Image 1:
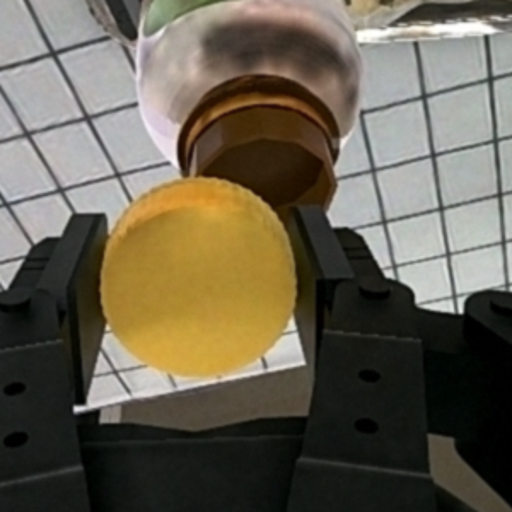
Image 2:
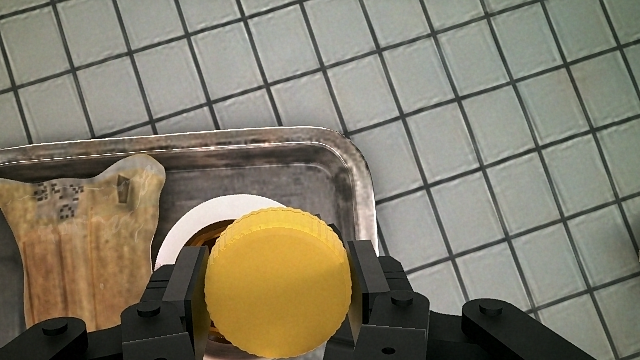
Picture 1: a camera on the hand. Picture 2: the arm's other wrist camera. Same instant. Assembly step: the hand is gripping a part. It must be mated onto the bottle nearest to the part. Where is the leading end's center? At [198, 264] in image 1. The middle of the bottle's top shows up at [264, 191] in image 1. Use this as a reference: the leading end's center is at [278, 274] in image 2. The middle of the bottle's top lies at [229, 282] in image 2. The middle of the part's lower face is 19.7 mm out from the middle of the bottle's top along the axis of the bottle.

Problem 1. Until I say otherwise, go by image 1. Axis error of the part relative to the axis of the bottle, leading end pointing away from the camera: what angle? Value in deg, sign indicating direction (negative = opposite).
22
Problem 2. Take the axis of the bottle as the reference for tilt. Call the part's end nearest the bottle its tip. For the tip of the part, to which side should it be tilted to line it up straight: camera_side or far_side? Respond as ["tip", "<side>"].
["tip", "camera_side"]
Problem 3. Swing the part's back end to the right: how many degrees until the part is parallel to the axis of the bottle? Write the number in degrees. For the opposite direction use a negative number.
-1
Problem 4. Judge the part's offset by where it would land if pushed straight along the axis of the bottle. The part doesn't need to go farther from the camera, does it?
No, it doesn't.
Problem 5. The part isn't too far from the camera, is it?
Yes, it is.
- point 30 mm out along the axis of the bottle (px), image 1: [277, 292]
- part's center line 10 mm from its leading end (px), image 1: [198, 287]
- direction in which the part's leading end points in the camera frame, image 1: [-0.03, -0.27, 0.96]
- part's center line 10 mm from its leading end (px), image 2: [278, 289]
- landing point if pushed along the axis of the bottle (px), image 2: [280, 272]
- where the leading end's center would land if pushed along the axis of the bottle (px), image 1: [197, 201]
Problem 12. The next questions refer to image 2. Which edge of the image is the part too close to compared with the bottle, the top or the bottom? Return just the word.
top
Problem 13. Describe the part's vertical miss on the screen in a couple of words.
Too far up
